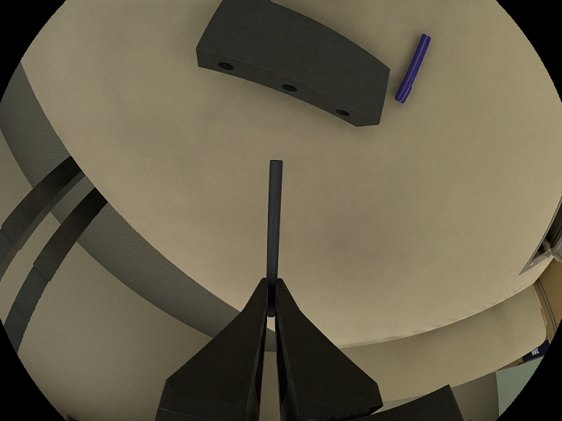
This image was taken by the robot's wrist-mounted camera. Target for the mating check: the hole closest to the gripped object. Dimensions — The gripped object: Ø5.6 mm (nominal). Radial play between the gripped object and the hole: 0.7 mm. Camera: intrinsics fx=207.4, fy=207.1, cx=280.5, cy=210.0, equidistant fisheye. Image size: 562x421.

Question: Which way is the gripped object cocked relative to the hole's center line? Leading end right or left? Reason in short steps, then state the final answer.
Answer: Leading end at [276, 160]
50 mm back along its center line: [272, 266]
If it were straight, that would be at [246, 266]
The difference has a component of 25.4 px right
At about 2.1 px/mm, that's 25.4 / 2.1 = 12.1 mm
Its rear end leans asin(12.1 / 50) = 14° that way, so its leading end points left
Answer: left

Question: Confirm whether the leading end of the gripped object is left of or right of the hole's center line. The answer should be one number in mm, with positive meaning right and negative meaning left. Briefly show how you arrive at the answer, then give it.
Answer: Leading end at [276, 160], hole at [289, 88]
Gap along the axis ≈ 32.6 mm
Pushed straight in, it lands at [297, 90]
Its miss has a component of 9.0 px right
Scale that way ≈ 2.32 px/mm
Offset = 9.0 / 2.32 = 3.9 mm
Answer: 3.9

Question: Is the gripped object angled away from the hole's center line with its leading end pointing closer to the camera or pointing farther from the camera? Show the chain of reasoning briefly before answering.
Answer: If it were straight, the gripped object would be seen about 87° from end-on
It's seen about 91° from end-on
Its rear end leans 91 - 87 = 4° farther from the camera, so its leading end points closer to the camera
Answer: closer
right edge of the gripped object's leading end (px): [283, 160]
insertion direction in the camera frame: [0.28, -0.94, -0.18]
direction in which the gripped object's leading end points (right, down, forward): [0.05, -0.96, -0.26]
